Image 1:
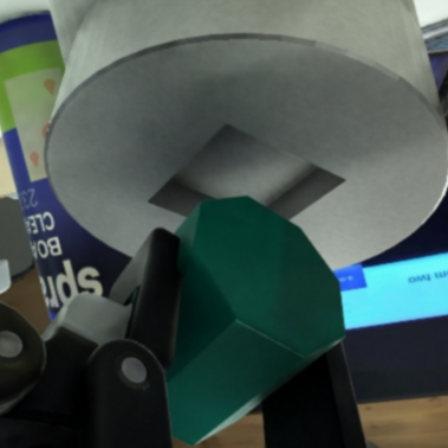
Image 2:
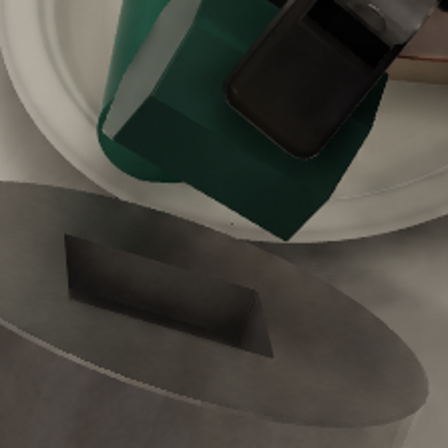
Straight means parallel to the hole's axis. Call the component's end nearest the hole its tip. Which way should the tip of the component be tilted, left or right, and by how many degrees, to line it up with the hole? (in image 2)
Right, 11 degrees
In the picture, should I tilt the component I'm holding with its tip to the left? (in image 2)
No
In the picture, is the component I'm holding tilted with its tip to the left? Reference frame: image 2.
Yes
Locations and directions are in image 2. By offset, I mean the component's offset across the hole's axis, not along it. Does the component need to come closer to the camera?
Yes.
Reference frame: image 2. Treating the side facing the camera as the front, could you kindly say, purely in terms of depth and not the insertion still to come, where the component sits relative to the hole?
Behind it
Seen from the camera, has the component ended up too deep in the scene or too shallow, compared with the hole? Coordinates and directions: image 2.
Too deep
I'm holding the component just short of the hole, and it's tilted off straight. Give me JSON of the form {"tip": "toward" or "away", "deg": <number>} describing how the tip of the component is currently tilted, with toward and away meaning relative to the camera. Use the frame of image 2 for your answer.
{"tip": "toward", "deg": 15}
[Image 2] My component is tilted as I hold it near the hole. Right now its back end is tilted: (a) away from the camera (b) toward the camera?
a
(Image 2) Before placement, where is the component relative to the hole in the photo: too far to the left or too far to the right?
It's too far to the left.
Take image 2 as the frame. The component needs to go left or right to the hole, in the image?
Right
